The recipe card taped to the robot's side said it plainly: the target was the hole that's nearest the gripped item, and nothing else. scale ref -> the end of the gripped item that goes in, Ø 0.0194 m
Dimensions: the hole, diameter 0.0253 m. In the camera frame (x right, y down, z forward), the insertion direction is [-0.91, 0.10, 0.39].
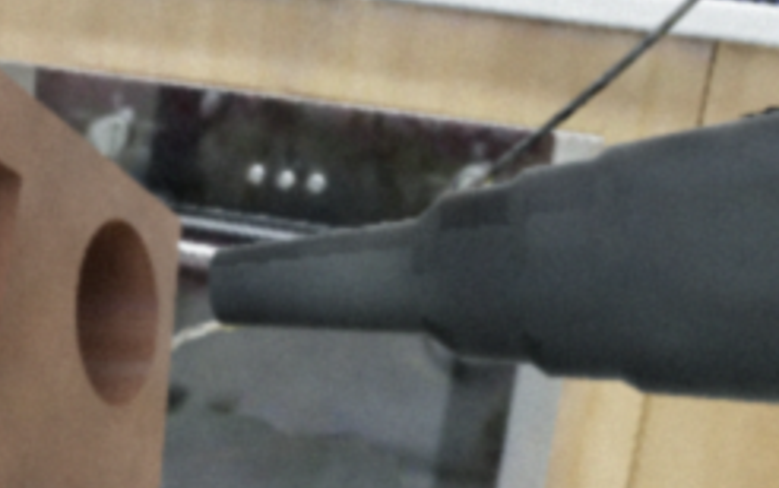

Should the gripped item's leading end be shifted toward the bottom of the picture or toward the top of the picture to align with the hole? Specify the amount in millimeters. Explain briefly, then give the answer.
Leading end at (222, 287), hole at (120, 311)
Gap along the axis ≈ 16.0 mm
Pushed straight in, it lands at (113, 290)
Its miss has a component of 20.9 px toward the top of the picture
Scale that way ≈ 7.39 px/mm
Offset = 20.9 / 7.39 = 2.8 mm
Answer: 2.8 mm down
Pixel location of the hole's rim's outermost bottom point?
(121, 406)
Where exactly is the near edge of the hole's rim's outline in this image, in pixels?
(75, 313)
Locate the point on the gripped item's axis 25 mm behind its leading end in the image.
(413, 276)
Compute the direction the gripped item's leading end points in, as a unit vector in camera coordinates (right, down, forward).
[-0.92, 0.12, 0.38]
